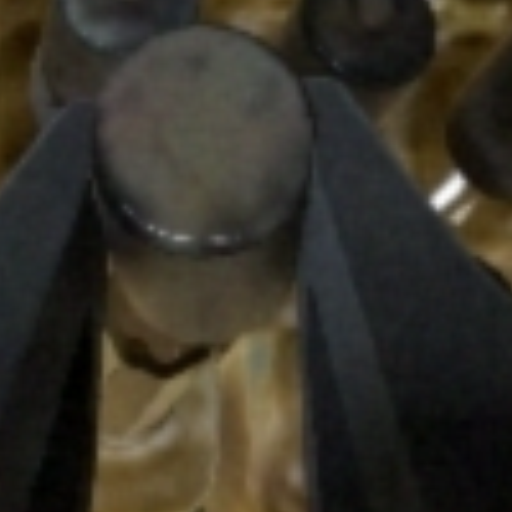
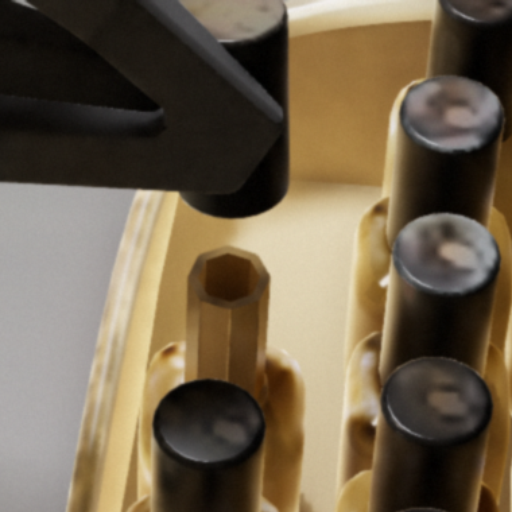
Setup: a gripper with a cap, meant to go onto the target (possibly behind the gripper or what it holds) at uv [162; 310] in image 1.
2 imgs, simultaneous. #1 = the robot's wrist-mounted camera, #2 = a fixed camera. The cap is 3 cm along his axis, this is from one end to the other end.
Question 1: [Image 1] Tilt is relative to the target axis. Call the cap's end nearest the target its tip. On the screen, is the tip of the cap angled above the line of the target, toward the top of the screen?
Yes

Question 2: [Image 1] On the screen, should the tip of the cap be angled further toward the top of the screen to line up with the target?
No

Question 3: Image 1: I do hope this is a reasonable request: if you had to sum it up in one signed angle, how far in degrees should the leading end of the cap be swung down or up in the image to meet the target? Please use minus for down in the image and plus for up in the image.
-4°

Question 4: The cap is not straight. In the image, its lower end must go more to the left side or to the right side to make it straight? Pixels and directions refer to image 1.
left

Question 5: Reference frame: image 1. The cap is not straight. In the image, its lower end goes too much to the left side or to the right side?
right

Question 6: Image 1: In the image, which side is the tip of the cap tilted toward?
Right
